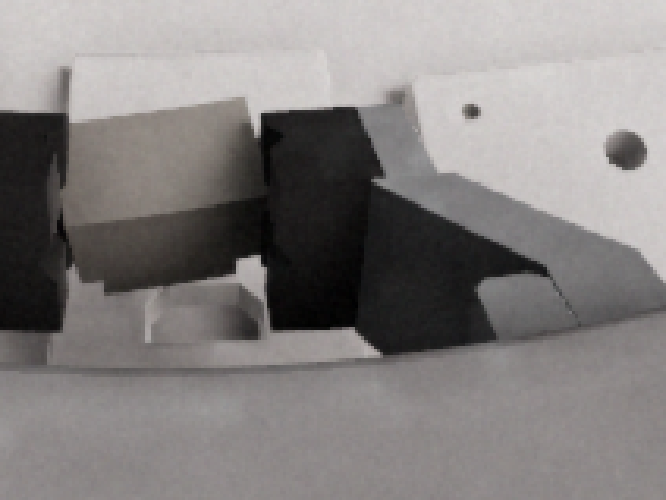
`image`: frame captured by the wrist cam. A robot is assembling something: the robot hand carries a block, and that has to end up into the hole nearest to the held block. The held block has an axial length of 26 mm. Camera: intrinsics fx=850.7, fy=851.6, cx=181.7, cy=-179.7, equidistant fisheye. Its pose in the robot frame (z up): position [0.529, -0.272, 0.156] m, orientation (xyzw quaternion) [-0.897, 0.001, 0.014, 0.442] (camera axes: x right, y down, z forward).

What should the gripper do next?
Move the block 5.0 mm right and 2.9 mm farther from the camera. Then guide it straight in.
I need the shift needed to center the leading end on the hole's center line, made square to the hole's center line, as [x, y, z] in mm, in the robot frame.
[4.8, 3.2, 0.0]
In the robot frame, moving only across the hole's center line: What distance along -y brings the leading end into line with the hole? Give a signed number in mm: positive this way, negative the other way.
-3.2
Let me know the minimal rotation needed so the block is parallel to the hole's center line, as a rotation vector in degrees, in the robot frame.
[0, -1, 0]
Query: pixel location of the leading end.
[164, 257]
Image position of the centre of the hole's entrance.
[204, 312]
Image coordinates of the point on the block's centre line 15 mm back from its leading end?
[161, 206]
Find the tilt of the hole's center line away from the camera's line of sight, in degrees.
19.4
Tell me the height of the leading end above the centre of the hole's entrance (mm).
31.1
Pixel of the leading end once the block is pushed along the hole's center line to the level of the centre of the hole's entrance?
[173, 330]
